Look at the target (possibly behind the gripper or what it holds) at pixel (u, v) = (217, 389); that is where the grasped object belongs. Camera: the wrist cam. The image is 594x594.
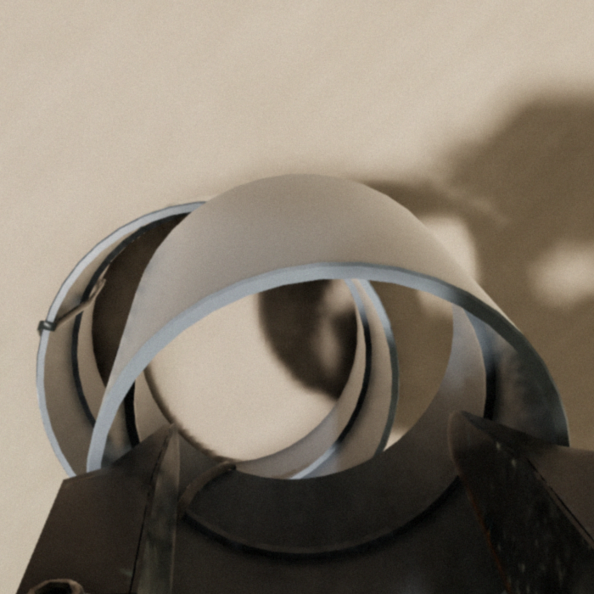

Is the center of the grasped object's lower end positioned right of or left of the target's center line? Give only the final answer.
right
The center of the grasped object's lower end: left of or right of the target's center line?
right
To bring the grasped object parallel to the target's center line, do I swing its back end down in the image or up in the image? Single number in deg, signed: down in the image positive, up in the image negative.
-10
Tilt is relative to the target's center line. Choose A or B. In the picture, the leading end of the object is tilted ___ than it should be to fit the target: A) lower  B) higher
B
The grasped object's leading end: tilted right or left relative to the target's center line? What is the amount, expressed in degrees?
left, 1°
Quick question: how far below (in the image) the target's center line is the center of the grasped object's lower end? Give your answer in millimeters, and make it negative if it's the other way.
-16.2
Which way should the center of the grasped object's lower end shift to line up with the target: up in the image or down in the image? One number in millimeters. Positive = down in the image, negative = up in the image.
16.2
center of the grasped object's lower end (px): [294, 345]
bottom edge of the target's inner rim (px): [219, 547]
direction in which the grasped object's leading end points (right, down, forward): [-0.02, -0.47, 0.88]
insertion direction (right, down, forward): [0.00, -0.31, 0.95]
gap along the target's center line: 24.1 mm
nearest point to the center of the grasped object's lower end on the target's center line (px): [214, 418]
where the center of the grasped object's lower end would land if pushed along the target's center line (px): [288, 324]
